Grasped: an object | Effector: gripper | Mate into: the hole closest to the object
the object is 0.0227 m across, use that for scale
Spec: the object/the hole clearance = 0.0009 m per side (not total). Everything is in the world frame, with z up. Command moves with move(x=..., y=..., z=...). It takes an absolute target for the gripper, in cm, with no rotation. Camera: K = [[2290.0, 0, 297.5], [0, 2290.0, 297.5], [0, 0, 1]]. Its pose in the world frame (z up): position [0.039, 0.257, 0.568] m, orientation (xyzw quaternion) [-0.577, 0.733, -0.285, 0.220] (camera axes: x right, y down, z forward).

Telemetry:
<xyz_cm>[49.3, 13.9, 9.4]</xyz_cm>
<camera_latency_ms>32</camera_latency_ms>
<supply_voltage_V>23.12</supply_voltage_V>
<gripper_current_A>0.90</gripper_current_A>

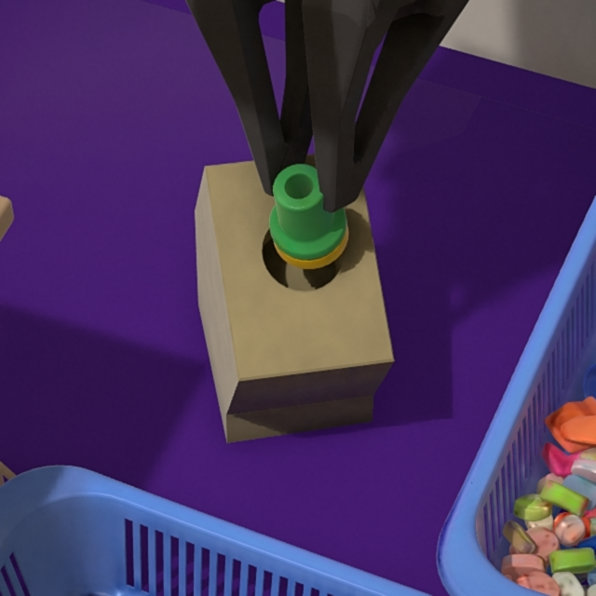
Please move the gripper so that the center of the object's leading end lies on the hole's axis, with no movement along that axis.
move(x=49.0, y=14.2, z=9.3)
